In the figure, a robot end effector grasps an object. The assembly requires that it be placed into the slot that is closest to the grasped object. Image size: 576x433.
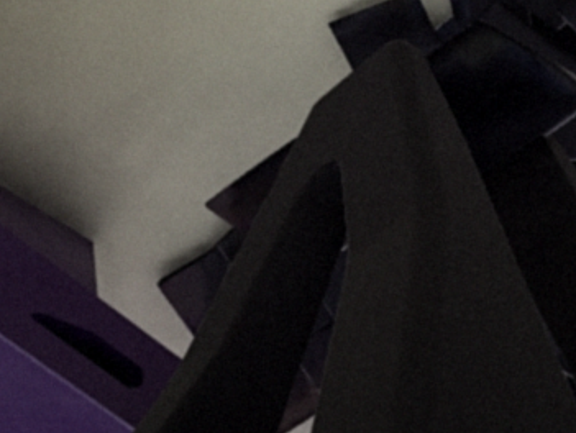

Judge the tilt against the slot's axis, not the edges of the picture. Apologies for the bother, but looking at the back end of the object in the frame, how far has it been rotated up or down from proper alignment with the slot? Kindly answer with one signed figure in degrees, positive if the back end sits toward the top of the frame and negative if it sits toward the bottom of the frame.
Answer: -2°

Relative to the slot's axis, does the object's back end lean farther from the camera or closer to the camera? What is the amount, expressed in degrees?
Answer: closer, 3 deg

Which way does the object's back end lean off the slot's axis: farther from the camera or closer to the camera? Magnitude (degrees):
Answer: closer, 3 deg

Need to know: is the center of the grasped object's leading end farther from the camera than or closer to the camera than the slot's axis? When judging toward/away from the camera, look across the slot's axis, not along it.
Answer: farther

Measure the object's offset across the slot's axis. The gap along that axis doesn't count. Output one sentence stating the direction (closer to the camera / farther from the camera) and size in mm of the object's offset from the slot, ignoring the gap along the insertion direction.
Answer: The object is 3 mm farther from the camera.
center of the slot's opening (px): (89, 344)
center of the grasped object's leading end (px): (254, 239)
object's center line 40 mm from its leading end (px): (493, 97)
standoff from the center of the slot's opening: 31 mm
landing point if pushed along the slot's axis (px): (105, 336)
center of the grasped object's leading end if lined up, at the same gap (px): (239, 247)
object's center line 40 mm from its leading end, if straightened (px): (498, 81)
